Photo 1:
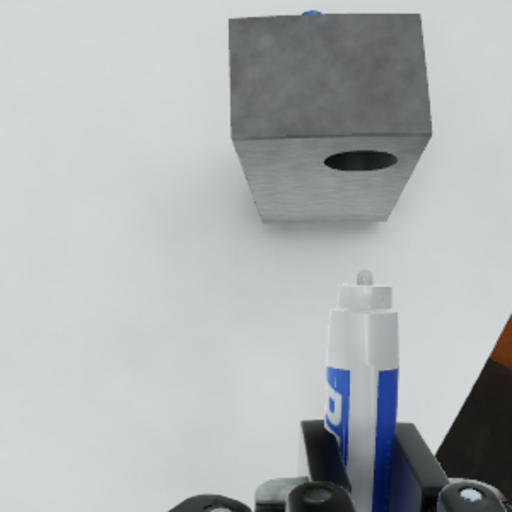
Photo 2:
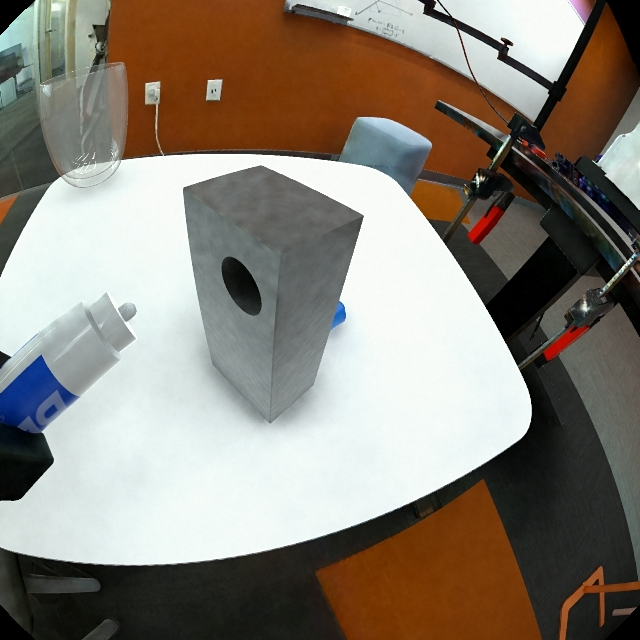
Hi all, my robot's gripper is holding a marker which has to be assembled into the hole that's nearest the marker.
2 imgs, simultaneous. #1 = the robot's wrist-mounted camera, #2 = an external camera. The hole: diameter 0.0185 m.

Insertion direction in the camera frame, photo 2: [0.65, -0.50, 0.57]
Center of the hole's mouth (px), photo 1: (360,161)
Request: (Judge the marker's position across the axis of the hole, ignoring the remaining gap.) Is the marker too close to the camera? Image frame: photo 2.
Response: Yes.
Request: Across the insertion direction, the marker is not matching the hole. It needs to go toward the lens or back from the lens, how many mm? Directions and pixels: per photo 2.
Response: Back from the lens, 7.5 mm.
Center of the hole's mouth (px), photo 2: (240,286)
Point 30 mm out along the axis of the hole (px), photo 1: (366,279)
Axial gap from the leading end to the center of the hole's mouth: 28.9 mm
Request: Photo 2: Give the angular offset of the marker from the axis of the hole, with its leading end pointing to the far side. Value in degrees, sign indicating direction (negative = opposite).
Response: -8
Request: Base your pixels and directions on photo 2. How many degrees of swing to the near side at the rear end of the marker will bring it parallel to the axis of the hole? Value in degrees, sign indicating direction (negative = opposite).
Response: 8
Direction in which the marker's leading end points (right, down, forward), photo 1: [0.00, -0.98, -0.20]
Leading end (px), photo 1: (365,268)
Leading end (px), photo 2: (135,305)
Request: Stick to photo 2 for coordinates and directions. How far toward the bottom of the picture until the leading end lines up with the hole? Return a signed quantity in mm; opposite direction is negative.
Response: 8.9
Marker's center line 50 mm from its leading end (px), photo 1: (358,480)
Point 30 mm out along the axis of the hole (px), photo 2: (147,343)
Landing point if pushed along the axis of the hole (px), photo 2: (236,251)
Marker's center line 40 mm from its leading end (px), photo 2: (12,407)
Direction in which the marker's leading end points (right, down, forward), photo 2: [0.70, -0.56, 0.45]
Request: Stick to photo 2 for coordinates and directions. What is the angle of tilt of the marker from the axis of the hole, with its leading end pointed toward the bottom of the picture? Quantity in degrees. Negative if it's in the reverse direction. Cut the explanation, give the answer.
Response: -4
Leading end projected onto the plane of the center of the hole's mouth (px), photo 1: (359,147)
